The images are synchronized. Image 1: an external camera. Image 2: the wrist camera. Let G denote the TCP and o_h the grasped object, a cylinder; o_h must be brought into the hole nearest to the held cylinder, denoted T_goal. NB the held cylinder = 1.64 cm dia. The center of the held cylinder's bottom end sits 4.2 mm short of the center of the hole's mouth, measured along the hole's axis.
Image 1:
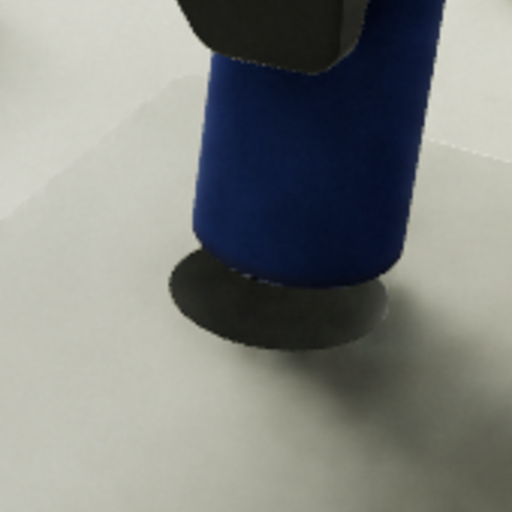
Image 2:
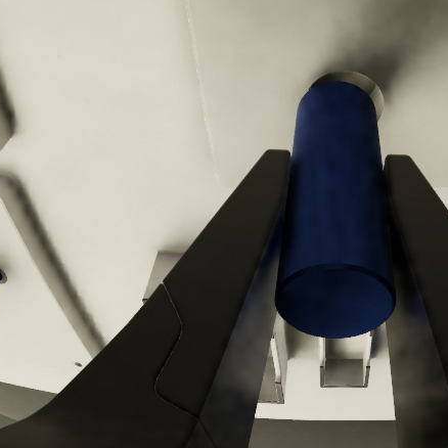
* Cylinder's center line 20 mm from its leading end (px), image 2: (336, 174)
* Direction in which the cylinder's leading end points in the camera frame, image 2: [0.07, -0.57, 0.82]
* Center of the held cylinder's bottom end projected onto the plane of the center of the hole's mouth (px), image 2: (336, 104)
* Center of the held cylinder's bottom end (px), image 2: (336, 115)
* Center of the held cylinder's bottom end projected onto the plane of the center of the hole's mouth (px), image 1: (292, 282)
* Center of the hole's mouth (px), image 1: (278, 290)
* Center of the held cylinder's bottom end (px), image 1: (297, 236)
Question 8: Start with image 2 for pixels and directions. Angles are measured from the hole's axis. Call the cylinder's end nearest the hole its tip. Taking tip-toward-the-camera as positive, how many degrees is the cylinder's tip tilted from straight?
-2 degrees
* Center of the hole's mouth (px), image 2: (344, 105)
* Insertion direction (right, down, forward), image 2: [0.06, -0.60, 0.80]
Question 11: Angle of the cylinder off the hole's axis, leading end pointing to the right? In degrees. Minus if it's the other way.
0
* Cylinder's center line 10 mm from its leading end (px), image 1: (313, 122)
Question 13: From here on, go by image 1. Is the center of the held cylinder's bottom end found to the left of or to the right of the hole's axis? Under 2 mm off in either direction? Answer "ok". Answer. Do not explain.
ok
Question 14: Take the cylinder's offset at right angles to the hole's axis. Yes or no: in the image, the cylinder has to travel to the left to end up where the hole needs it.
Yes
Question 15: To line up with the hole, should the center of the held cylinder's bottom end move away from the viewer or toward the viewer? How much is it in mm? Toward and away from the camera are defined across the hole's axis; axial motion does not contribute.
Toward, 1.4 mm
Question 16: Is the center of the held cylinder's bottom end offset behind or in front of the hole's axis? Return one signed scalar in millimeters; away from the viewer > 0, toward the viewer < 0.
1.4
